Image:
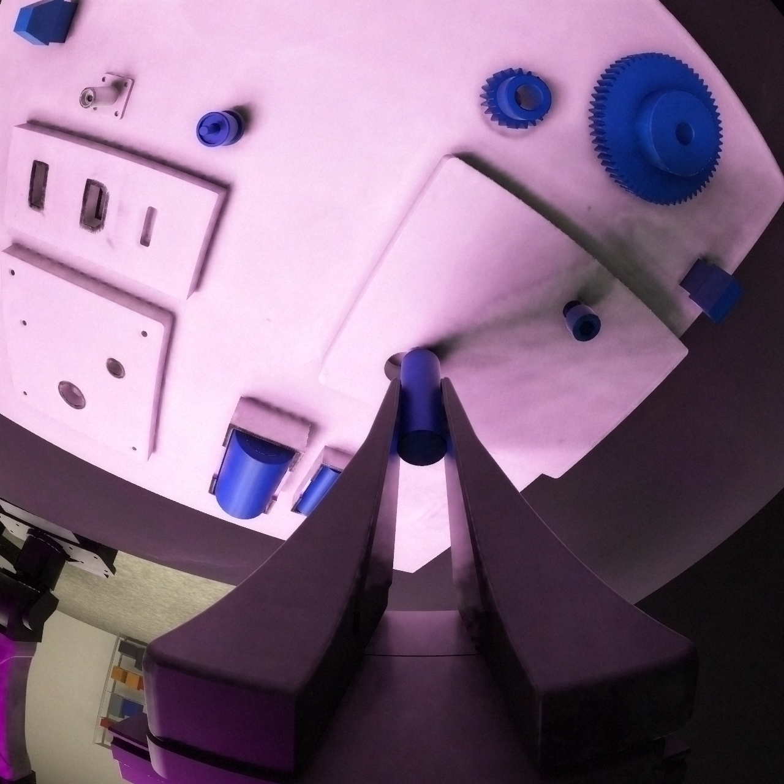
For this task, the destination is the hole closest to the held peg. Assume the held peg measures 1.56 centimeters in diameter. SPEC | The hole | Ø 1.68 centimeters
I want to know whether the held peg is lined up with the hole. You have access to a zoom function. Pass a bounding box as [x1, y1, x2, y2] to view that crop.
[340, 310, 530, 500]
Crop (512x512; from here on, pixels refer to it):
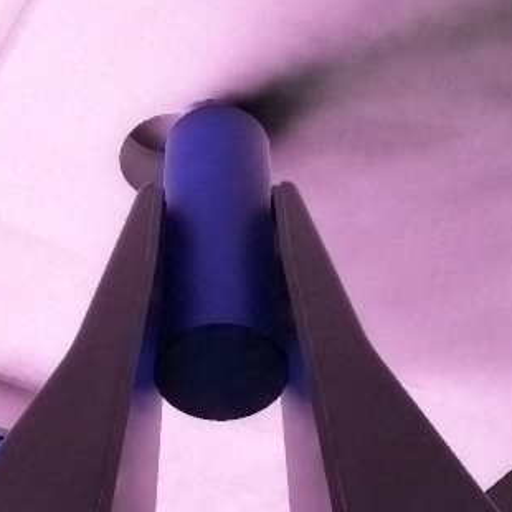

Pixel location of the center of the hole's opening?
(174, 159)

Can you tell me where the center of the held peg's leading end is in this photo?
(217, 148)

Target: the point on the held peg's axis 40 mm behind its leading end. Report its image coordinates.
(220, 324)

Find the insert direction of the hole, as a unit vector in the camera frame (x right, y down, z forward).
[-0.01, -0.63, 0.78]

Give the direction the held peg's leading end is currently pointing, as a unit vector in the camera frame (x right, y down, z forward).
[0.05, -0.59, 0.81]

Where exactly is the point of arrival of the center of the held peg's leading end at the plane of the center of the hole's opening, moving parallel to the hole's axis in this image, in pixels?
(216, 138)

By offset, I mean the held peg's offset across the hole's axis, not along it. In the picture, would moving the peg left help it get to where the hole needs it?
Yes

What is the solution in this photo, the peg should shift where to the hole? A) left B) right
A

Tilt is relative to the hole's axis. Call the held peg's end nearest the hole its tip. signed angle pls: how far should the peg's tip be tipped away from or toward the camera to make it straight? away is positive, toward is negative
-3.4°

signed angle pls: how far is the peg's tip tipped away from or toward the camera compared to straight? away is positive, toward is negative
+3.4°

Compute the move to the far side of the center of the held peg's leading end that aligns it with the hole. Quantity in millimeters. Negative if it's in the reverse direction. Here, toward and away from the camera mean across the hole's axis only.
3

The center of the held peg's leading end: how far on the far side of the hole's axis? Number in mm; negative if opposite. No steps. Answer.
-3

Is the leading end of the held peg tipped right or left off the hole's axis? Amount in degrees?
right, 3.1°

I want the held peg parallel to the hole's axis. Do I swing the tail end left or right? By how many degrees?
right, 3.1°
